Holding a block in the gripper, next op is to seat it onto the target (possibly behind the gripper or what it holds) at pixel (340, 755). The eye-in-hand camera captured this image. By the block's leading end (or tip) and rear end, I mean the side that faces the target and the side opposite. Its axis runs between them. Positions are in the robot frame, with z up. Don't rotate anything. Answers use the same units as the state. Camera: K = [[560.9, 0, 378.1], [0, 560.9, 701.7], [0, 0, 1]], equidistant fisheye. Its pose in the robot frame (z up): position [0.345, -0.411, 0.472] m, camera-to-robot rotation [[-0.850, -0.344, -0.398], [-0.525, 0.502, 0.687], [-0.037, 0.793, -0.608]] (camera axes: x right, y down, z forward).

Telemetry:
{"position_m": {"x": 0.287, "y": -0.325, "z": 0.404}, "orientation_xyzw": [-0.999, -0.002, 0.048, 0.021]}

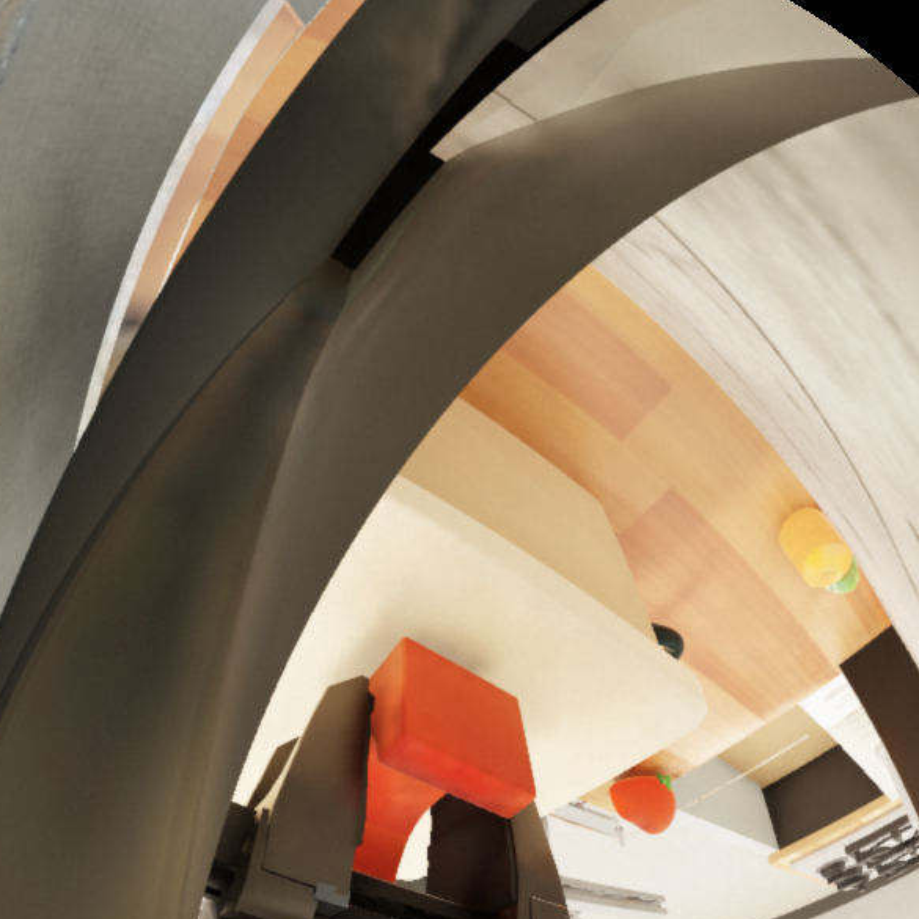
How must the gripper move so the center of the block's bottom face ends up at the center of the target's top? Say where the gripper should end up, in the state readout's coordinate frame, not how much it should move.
{"x": 0.288, "y": -0.303, "z": 0.395}

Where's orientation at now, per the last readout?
[-0.999, -0.002, 0.048, 0.021]

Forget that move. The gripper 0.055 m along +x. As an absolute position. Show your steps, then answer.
Now at {"x": 0.287, "y": -0.325, "z": 0.404}
Move by {"x": 0.055, "y": 0.000, "z": 0.000}
x: 0.287 + 0.055 = 0.342
y: -0.325 + 0.000 = -0.325
z: 0.404 + 0.000 = 0.404
So: {"x": 0.342, "y": -0.325, "z": 0.404}
